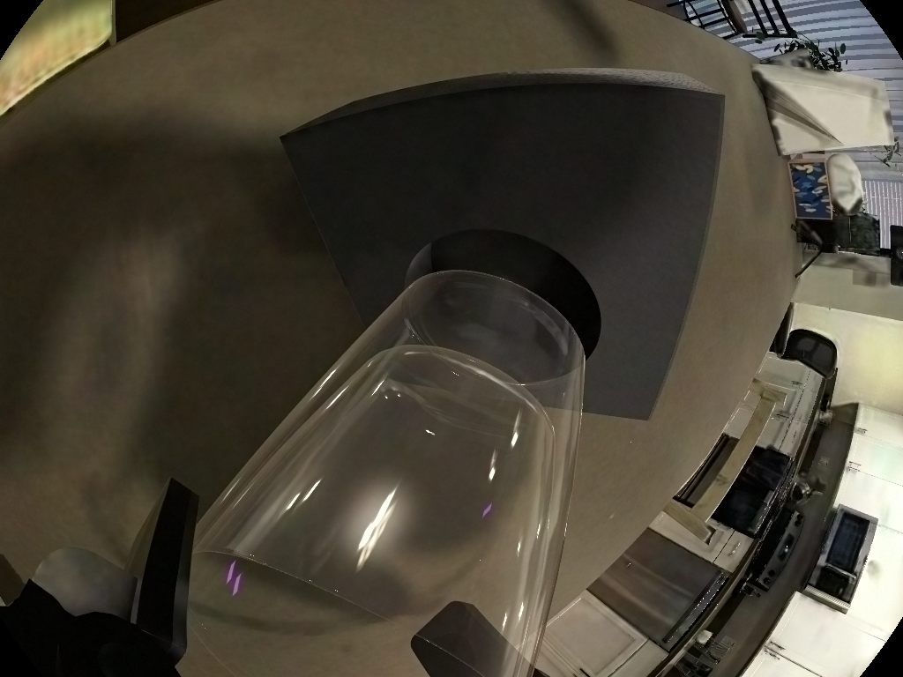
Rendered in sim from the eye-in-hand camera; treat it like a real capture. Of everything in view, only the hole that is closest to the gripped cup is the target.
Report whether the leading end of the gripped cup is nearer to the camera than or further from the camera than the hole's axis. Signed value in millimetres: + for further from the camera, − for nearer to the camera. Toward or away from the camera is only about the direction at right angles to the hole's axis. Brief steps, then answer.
Leading end at x=490, y=340, hole at x=498, y=318
Gap along the axis ≈ 11.2 mm
Pushed straight in, it lands at x=501, y=311
Its miss has a component of 7.6 px nearer to the camera
Scale that way ≈ 2.45 px/mm
Offset = 7.6 / 2.45 = 3.1 mm
Answer: -3.1
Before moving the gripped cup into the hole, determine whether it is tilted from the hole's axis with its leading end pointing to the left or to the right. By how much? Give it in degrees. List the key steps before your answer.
Leading end at x=490, y=340
50 mm back along its center line: x=404, y=522
If it were straight, that would be at x=416, y=524
The difference has a component of 11.7 px to the left
At about 4.94 px/mm, that's 11.7 / 4.94 = 2.4 mm
Its tail end leans asin(2.4 / 50) = 3° that way, so its leading end points to the right
Answer: right, 3°
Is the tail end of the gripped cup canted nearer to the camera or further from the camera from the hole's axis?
further
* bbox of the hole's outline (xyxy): [404, 228, 601, 382]
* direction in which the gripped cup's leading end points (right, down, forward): [0.40, -0.77, 0.50]
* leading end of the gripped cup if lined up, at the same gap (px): x=487, y=347
